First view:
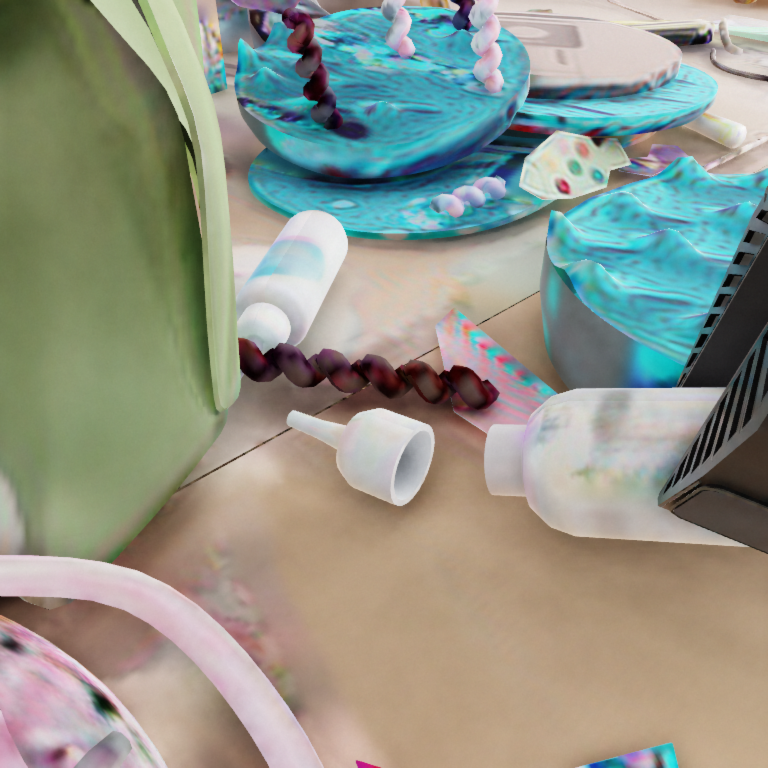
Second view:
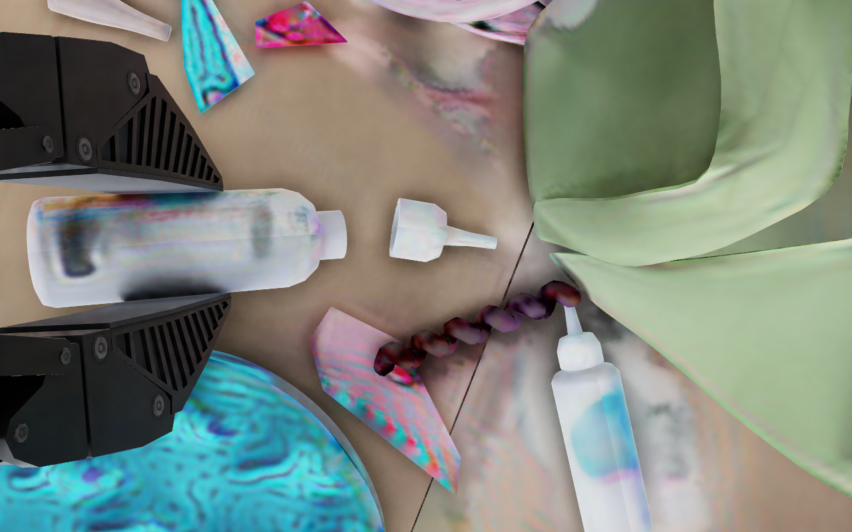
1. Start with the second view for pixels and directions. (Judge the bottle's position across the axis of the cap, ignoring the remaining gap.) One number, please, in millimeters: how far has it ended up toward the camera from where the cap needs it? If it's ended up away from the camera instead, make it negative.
+5.6 mm

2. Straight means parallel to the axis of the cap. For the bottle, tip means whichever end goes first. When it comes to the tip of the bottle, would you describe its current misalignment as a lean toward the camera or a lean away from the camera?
Away

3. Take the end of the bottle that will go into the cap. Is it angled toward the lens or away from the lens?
Away from the lens

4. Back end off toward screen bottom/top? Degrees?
Toward screen bottom, 12°

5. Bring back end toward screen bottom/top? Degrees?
Toward screen top, 12°

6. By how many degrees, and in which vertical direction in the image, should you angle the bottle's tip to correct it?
12° down

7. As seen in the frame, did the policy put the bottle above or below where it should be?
Below

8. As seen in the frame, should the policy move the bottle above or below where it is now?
Above

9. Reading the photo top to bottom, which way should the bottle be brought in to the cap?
Toward the top
